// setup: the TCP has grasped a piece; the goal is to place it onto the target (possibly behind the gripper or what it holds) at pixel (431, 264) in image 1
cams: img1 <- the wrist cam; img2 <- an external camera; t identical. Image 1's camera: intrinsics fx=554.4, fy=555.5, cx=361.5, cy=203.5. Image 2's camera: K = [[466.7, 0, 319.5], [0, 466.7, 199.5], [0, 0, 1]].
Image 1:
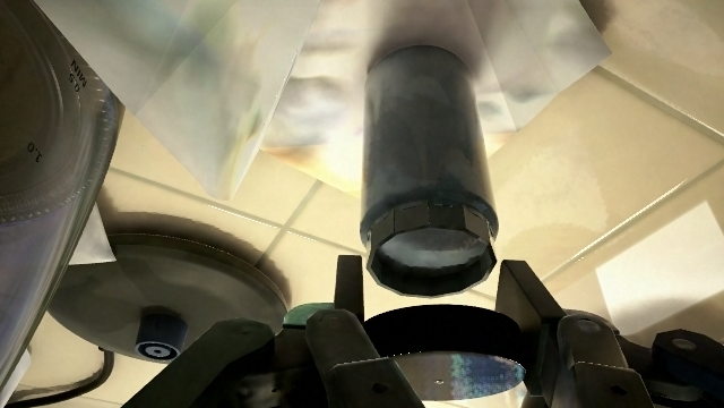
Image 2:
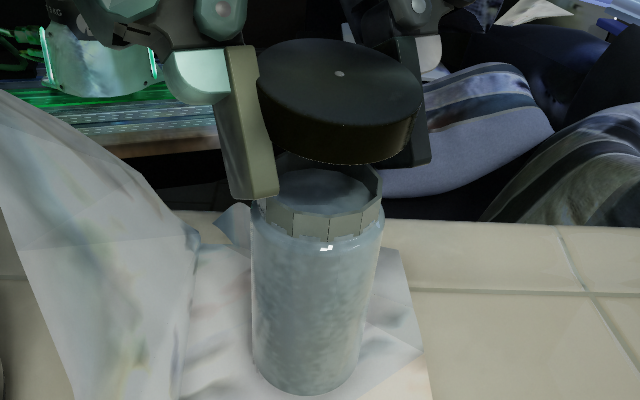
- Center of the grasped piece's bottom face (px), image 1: (436, 335)
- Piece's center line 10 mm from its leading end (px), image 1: (438, 372)
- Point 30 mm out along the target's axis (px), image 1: (438, 360)
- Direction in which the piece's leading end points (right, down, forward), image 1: [0.02, -0.84, 0.54]
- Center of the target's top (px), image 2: (321, 178)
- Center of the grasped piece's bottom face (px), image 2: (331, 115)
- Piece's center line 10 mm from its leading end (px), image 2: (337, 82)
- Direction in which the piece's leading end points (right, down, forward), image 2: [-0.15, 0.73, 0.66]
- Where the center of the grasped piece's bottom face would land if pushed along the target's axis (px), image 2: (325, 181)
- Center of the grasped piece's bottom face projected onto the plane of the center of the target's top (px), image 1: (431, 268)
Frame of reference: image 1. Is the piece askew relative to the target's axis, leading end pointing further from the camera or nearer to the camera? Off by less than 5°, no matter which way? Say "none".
Nearer
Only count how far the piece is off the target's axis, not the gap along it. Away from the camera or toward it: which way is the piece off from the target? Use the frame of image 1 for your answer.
away
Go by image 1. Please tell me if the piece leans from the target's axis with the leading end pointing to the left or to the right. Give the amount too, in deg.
Right, 1°
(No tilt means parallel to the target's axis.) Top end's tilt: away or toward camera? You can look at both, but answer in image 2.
toward
